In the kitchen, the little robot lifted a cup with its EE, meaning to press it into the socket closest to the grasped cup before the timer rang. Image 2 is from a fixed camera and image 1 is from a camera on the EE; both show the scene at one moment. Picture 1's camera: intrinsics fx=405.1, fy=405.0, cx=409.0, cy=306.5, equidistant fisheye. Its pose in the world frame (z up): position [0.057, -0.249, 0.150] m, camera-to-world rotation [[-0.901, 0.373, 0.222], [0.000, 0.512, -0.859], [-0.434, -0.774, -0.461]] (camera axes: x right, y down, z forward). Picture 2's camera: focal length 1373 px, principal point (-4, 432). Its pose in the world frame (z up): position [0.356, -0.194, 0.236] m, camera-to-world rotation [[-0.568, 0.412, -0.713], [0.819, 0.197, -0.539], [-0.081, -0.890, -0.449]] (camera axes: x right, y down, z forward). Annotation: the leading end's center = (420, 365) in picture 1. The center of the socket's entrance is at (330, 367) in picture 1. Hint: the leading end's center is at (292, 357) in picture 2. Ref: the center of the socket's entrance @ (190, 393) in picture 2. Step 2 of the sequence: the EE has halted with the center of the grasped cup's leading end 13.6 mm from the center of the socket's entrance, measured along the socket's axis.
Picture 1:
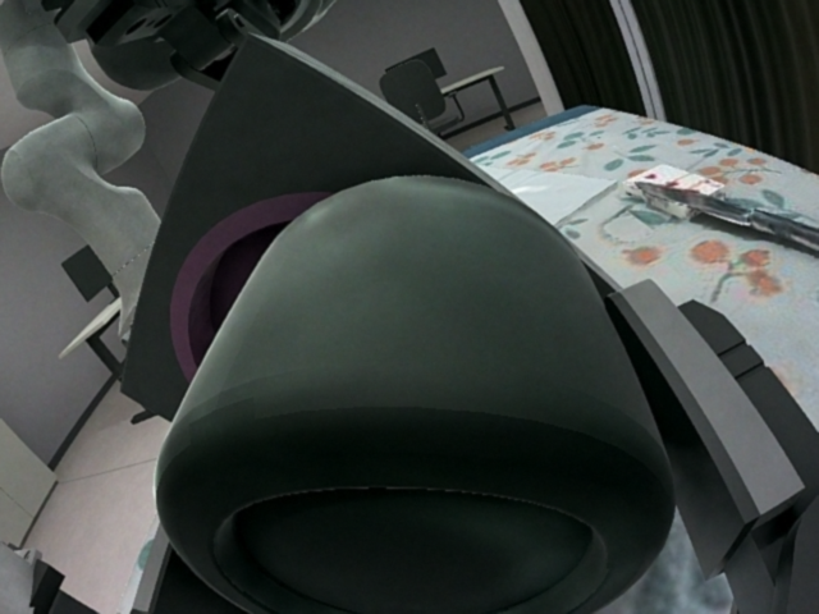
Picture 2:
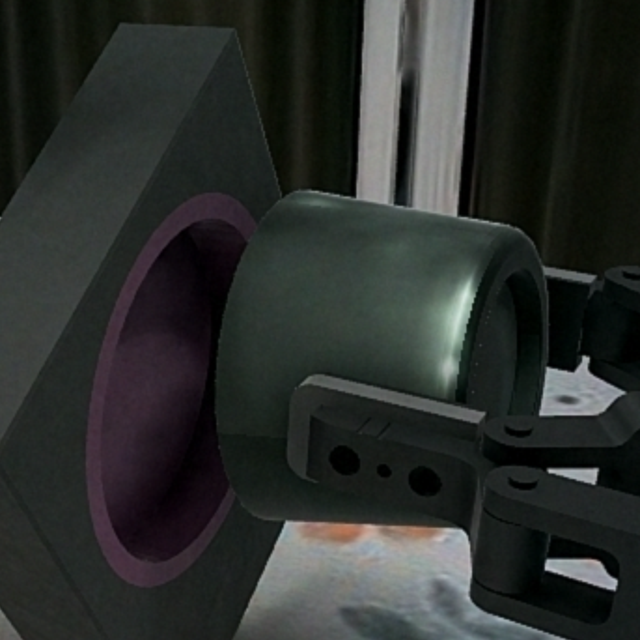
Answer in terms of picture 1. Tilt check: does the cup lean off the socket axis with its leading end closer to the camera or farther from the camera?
Farther
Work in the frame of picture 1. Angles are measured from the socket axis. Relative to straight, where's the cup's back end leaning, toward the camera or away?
It's leaning toward the camera.
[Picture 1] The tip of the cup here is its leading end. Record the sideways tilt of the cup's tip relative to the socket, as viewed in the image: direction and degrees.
Right, 3°
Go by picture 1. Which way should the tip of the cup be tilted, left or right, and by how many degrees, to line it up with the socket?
Left, 3 degrees
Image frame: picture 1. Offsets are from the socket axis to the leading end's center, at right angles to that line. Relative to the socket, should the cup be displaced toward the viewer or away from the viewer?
Away from the viewer
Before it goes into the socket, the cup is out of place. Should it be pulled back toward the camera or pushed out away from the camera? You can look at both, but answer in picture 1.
Pushed out
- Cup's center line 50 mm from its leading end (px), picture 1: (409, 600)
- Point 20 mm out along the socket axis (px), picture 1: (316, 424)
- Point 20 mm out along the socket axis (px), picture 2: (271, 409)
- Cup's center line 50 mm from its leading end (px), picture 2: (508, 380)
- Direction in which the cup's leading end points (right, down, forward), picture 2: [-0.80, -0.13, 0.58]
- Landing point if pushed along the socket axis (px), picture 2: (239, 347)
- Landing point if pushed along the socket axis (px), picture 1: (418, 328)
